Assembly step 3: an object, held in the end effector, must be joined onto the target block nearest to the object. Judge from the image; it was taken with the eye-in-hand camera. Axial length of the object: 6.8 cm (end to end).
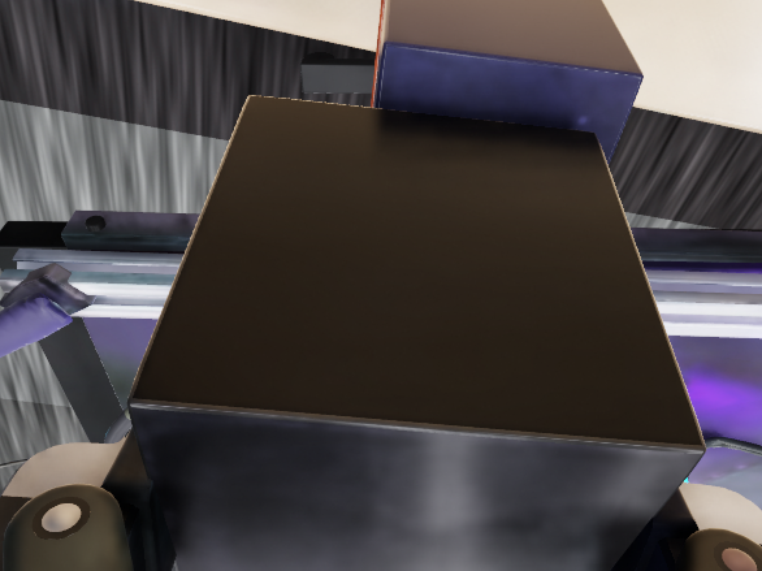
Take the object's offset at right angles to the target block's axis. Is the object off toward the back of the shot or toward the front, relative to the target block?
Toward the back
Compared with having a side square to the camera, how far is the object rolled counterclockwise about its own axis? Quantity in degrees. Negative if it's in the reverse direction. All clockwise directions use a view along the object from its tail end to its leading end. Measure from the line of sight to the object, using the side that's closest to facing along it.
-6
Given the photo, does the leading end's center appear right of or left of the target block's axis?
left
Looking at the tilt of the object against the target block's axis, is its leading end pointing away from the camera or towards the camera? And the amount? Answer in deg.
1° towards
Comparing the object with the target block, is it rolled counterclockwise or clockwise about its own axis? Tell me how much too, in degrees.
0°
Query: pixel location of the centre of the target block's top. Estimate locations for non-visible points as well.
[486, 172]
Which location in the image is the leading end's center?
[405, 243]
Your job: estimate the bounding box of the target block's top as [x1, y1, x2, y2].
[358, 45, 646, 268]
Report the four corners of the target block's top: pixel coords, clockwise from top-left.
[376, 45], [646, 76], [571, 268], [358, 249]
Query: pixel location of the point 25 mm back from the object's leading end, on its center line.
[403, 329]
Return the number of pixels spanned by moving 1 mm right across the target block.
4.9
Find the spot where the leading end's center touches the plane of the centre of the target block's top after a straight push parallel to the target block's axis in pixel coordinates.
[405, 232]
